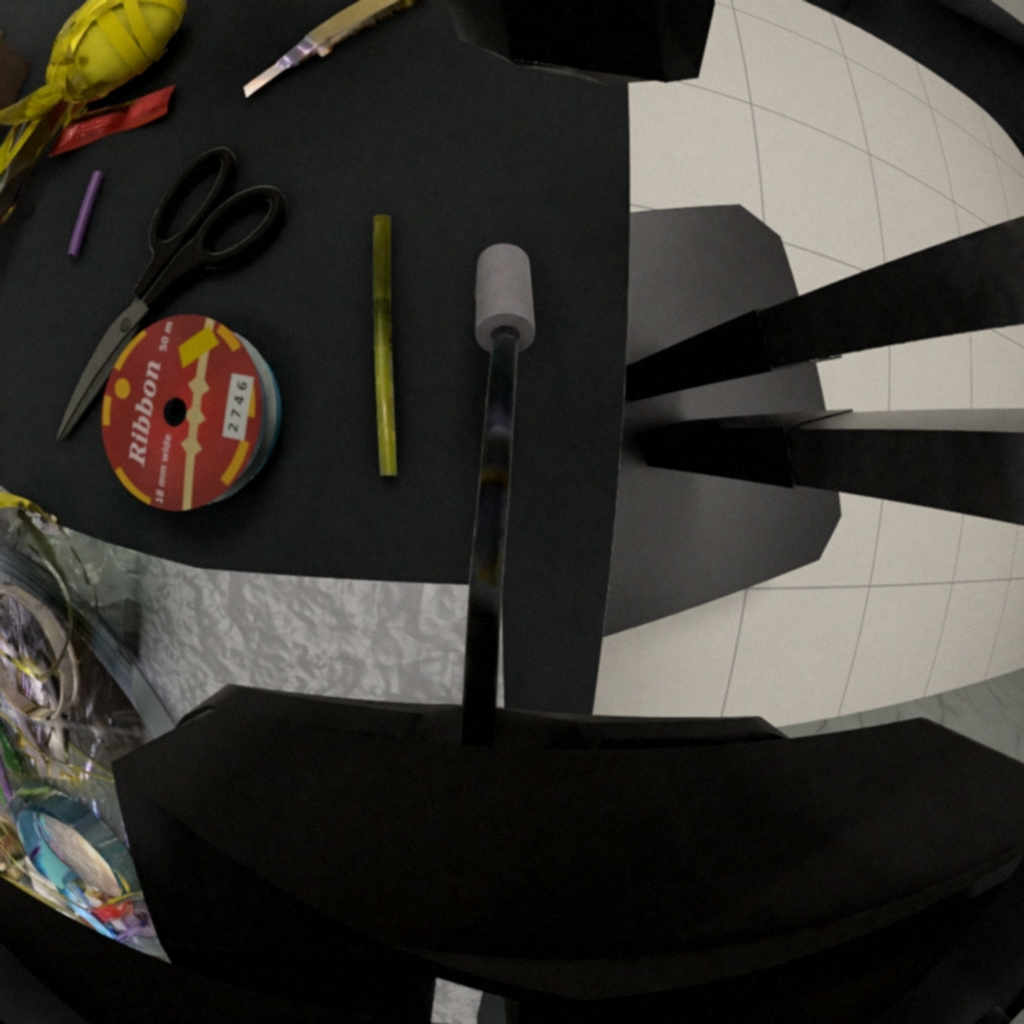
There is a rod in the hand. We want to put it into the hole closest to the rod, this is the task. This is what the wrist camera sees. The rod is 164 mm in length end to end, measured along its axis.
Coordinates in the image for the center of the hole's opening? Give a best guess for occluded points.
[505, 334]
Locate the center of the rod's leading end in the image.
[505, 339]
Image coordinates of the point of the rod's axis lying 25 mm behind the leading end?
[500, 405]
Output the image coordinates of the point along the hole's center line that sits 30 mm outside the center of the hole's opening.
[507, 410]
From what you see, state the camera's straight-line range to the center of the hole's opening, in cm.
16.0 cm
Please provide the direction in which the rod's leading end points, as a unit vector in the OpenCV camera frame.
[0.05, -0.91, 0.40]
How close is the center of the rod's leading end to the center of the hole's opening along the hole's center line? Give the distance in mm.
1.6 mm
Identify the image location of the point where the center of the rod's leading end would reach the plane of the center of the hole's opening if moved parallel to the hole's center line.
[505, 336]
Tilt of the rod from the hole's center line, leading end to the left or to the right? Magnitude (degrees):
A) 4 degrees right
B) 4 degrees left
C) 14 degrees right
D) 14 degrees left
A
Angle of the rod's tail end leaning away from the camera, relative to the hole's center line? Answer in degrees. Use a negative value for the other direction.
3
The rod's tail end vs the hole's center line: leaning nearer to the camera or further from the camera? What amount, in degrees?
3 degrees further
